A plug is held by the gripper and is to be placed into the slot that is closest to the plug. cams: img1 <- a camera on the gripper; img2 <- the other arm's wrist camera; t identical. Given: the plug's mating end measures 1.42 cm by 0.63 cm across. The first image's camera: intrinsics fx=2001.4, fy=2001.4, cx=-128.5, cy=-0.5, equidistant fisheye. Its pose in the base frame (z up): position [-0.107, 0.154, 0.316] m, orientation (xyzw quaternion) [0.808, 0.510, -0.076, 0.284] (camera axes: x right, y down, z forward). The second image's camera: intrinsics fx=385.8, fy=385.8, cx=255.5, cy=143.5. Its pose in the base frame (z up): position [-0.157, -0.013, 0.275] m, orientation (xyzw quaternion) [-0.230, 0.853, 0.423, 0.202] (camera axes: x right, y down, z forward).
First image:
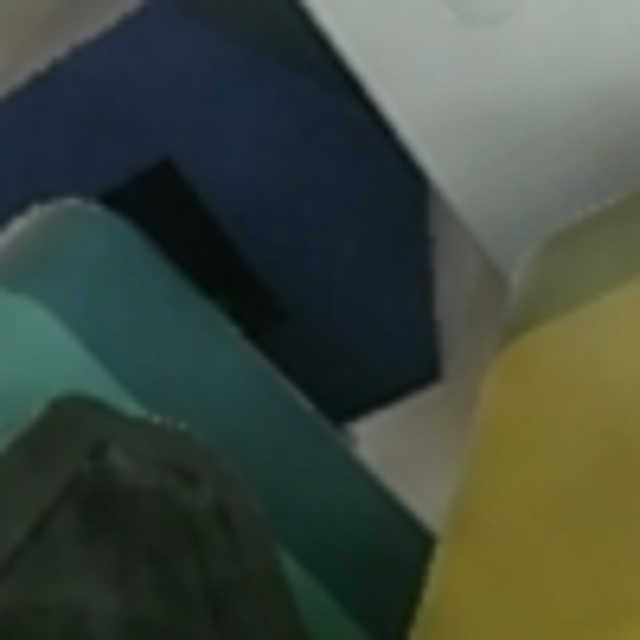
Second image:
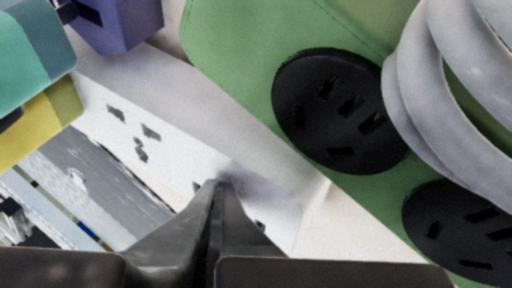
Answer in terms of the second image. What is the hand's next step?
Swing the plug's tail end 5° to the far side, pivoting on its leading end. Roll it 12° clockwise, as seen from its tail end. Shift the plug 5.5 mm toward the bottom of the picture and 8.6 mm to the near side. Then slide it straight in.
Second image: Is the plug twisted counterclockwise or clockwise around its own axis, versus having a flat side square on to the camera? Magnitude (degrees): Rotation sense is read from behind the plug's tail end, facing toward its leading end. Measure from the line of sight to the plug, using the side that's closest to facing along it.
clockwise, 22°
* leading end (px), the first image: (272, 376)
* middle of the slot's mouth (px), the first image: (192, 258)
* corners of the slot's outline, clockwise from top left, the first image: (94, 198), (167, 155), (290, 318), (215, 357)
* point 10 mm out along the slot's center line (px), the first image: (150, 332)
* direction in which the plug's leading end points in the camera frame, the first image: [0.49, -0.33, 0.81]
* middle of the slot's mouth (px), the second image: (86, 12)
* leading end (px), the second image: (64, 5)
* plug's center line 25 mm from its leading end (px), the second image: (7, 36)
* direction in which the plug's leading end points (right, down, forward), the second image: [0.46, -0.64, 0.61]
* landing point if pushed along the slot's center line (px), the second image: (68, 4)
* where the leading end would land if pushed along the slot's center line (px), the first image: (277, 365)
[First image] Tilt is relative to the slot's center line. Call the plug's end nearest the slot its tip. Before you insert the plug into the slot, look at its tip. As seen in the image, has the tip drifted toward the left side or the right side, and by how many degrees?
The right side, 5 degrees
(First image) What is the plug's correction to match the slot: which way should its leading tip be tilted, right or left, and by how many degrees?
Left, 5 degrees
